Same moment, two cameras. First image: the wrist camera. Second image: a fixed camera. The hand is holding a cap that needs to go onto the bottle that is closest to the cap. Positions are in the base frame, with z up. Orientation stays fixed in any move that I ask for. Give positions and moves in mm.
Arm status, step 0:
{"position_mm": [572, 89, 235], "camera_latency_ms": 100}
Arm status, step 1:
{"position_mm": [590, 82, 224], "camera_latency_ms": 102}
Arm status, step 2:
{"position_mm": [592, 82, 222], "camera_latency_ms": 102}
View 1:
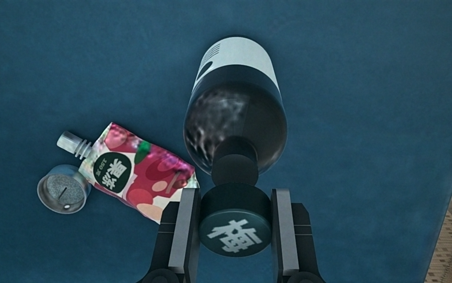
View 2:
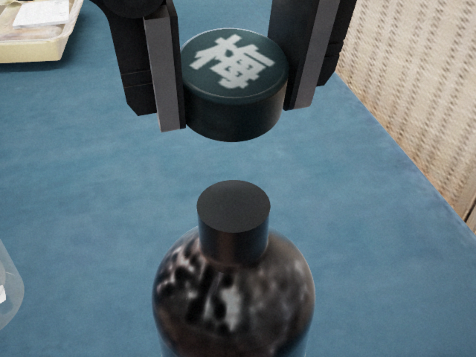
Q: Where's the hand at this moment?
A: [592, 82, 222]
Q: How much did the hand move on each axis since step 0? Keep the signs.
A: [20, -7, -13]
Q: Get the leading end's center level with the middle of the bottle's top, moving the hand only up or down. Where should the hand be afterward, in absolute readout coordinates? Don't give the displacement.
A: [592, 82, 187]
